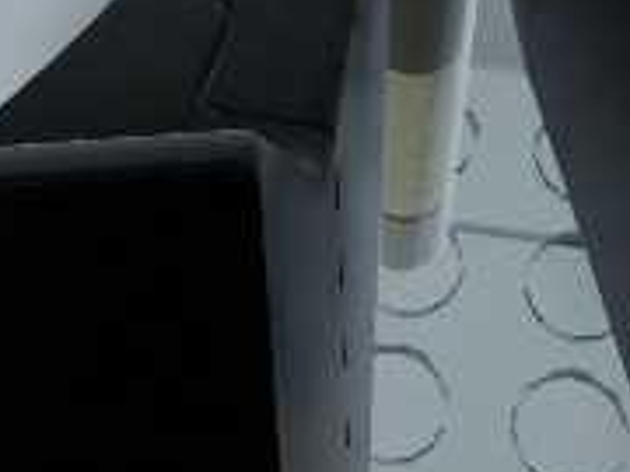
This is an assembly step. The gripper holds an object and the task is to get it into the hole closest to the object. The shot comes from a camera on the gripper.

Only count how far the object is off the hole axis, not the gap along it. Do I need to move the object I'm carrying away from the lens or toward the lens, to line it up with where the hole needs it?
I need to move it away from the lens.
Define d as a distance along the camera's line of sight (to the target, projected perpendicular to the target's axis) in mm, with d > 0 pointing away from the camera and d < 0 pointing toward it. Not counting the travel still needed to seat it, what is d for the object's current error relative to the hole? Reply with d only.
-1.6
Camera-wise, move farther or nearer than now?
Farther
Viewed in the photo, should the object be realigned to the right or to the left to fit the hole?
Right
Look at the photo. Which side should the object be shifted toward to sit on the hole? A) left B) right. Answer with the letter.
B
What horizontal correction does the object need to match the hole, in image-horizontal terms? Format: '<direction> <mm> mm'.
right 0.8 mm
